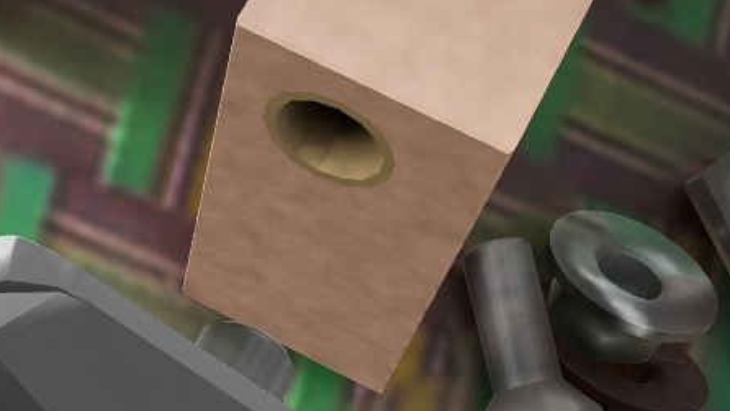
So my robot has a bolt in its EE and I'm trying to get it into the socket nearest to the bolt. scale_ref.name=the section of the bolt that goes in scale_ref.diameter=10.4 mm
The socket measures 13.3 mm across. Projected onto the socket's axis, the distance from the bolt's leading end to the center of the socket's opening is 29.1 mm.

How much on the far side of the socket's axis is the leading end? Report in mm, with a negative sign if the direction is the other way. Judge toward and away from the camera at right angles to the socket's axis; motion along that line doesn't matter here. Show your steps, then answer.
Leading end at (253, 344), socket at (328, 140)
Gap along the axis ≈ 29.1 mm
Pushed straight in, it lands at (377, 125)
Its miss has a component of 36.9 px nearer to the camera
Scale that way ≈ 4.99 px/mm
Offset = 36.9 / 4.99 = 7.4 mm
So: -7.4
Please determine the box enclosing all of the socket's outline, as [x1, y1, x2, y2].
[274, 100, 383, 179]
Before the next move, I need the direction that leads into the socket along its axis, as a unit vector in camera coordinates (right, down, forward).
[0.49, -0.81, 0.32]
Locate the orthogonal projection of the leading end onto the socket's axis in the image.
(207, 351)
